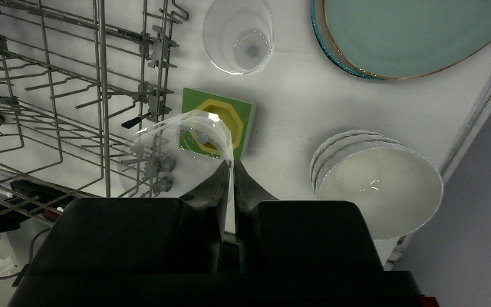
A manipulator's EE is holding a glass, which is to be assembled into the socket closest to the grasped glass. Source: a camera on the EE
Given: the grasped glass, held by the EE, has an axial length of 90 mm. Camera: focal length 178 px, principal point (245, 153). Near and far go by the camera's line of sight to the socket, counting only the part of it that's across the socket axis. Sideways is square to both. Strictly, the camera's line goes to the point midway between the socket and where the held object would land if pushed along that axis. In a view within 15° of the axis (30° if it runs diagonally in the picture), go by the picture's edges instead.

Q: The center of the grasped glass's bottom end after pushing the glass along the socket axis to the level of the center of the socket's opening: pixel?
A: (223, 126)

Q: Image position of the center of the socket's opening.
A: (215, 128)

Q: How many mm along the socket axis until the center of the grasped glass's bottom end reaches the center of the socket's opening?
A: Unclear at this size: roughly 60 to 90 mm. A closer look would settle it.

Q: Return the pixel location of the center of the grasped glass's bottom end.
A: (203, 137)

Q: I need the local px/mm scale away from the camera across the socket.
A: 0.6

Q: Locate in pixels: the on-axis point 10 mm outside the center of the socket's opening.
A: (213, 129)

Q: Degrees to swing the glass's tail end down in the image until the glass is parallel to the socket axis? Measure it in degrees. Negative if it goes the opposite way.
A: -11

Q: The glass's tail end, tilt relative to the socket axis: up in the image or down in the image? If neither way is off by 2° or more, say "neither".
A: down

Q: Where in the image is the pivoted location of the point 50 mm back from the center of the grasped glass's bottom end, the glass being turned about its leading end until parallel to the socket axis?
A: (179, 150)

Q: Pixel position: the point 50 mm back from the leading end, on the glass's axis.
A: (192, 156)

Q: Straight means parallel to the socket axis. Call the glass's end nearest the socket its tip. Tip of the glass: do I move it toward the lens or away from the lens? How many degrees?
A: Toward the lens, 9°

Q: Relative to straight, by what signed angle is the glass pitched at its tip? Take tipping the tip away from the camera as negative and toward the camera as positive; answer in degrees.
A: -9°

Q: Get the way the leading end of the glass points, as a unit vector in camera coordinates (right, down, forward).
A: [-0.01, -0.43, 0.90]

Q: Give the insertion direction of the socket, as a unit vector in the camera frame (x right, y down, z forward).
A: [0.22, -0.32, 0.92]

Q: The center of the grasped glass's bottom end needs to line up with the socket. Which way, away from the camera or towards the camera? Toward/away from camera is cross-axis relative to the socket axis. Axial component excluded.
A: away

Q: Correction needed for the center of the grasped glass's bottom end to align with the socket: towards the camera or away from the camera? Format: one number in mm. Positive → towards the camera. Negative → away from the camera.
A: -13.6
